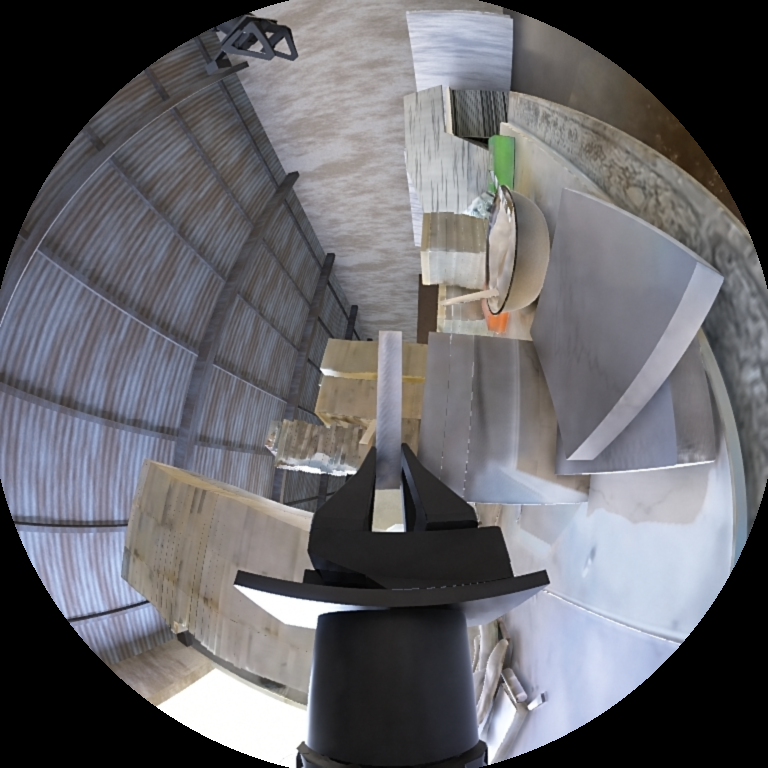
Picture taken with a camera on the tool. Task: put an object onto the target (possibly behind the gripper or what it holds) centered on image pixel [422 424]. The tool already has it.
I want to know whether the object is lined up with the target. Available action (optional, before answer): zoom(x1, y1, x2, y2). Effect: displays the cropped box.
zoom(260, 310, 560, 610)
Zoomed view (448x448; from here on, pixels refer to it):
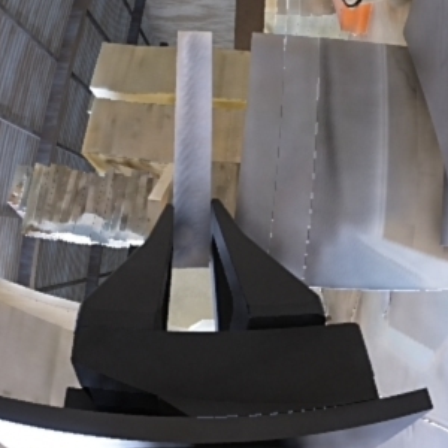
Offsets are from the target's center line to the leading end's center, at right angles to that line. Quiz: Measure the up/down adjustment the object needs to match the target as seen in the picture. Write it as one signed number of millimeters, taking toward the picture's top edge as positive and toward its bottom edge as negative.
-4.6 mm
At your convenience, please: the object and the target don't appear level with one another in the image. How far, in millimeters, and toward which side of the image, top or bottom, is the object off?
Toward the top, 4.6 mm
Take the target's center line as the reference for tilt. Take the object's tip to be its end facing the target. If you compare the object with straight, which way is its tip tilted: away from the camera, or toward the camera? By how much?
Away from the camera, 11 degrees
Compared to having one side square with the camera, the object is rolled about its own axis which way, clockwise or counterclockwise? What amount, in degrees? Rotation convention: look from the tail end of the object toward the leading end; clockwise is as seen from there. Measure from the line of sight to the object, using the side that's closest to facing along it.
counterclockwise, 7°
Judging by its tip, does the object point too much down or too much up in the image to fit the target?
up
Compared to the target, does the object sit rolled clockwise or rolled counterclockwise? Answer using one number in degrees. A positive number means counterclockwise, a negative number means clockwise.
-3
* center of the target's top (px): [243, 170]
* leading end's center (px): [203, 157]
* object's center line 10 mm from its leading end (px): [184, 157]
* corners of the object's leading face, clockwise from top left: [211, 27], [209, 268], [196, 246], [199, 91]
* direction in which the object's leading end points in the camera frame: [1.00, 0.03, 0.02]
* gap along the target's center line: 21.4 mm
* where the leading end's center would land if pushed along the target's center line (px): [243, 161]
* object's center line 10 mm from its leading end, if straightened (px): [184, 155]
